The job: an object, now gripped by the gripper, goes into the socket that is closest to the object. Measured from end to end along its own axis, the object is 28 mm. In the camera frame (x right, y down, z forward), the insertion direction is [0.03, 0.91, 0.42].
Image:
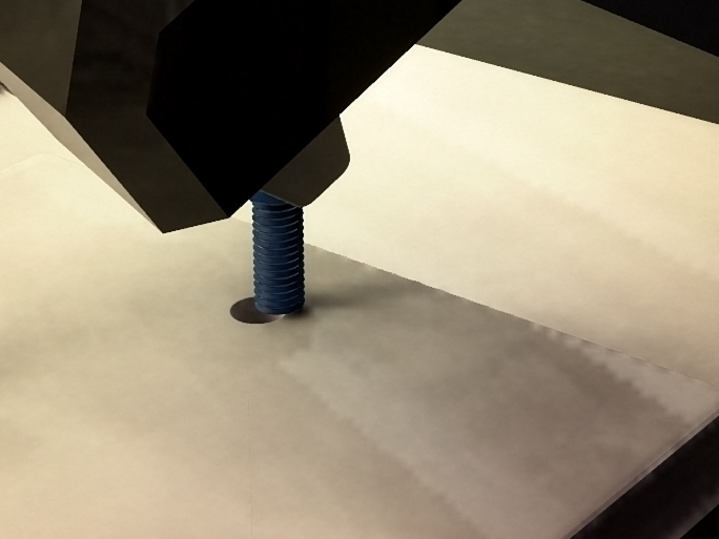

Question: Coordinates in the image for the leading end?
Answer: (279, 303)
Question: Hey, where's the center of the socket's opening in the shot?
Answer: (258, 309)
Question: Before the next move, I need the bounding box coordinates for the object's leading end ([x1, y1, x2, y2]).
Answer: [254, 291, 304, 315]
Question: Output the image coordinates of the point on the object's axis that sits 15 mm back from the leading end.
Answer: (277, 218)
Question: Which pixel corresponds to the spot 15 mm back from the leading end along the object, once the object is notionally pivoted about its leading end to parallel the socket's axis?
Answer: (275, 219)
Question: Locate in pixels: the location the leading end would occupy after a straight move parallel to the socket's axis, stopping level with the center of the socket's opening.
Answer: (279, 307)
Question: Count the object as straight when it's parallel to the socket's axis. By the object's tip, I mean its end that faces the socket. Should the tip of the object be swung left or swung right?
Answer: It should be swung right.
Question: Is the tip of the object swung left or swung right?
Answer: It's swung left.
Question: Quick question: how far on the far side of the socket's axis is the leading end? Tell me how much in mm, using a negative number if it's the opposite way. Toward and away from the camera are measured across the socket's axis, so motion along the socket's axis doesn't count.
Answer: 0.4
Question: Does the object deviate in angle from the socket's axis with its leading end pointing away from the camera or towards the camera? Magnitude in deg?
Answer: Towards, 1°
